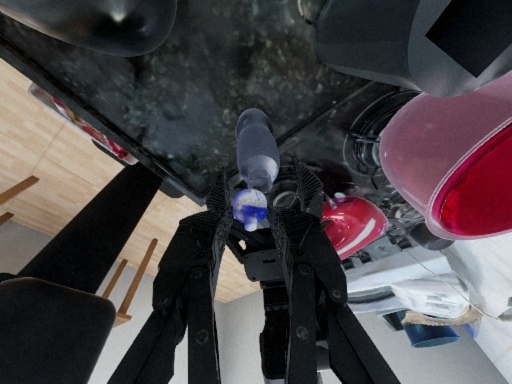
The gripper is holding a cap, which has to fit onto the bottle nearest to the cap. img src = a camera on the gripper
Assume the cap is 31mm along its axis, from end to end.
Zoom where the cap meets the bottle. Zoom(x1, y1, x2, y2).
zoom(210, 150, 310, 250)
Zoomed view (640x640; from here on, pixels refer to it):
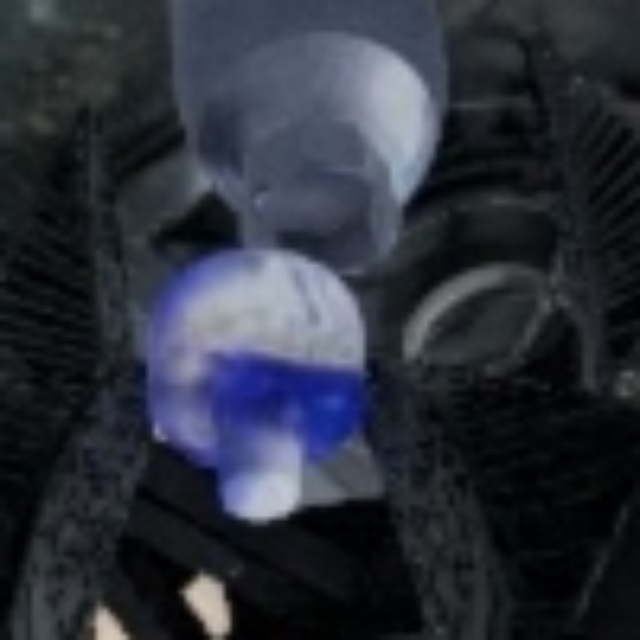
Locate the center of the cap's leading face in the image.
(256, 329)
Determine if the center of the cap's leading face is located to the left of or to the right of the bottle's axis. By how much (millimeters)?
left, 10.6 mm
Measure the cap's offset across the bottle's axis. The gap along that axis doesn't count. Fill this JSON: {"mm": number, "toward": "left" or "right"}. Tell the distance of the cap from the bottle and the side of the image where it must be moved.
{"mm": 10.6, "toward": "right"}
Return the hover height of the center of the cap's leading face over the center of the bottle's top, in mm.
18.3 mm
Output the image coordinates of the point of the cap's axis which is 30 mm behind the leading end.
(259, 489)
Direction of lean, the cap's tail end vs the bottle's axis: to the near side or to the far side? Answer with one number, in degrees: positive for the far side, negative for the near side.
-1
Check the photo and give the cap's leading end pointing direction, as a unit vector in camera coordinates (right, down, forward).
[-0.04, -0.61, 0.79]
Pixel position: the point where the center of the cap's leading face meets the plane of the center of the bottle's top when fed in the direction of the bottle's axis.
(252, 250)
